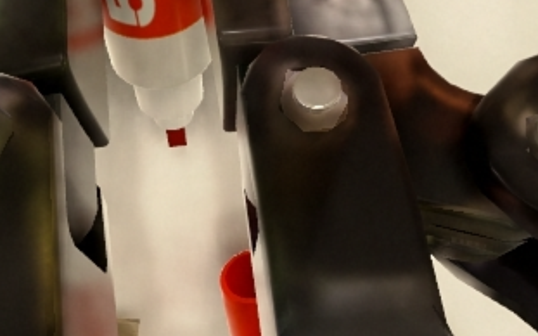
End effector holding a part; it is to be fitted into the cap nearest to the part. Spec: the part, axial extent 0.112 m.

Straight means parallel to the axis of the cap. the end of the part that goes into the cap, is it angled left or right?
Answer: left
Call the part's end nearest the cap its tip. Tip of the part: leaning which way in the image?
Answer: Left
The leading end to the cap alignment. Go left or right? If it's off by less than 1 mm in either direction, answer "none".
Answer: Right
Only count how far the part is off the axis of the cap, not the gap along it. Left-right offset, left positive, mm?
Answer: 6.4 mm
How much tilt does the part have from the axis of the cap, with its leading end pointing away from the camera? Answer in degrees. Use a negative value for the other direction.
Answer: 13
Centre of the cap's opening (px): (253, 274)
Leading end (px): (177, 140)
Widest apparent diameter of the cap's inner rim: 56 px
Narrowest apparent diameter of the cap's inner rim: 44 px
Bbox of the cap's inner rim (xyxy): [225, 253, 281, 298]
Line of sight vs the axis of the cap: 41°
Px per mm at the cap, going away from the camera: 3.7
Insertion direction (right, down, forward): [0.24, 0.79, 0.56]
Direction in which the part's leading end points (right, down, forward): [0.10, 0.67, 0.73]
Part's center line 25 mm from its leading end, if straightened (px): (138, 19)
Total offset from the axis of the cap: 6.4 mm
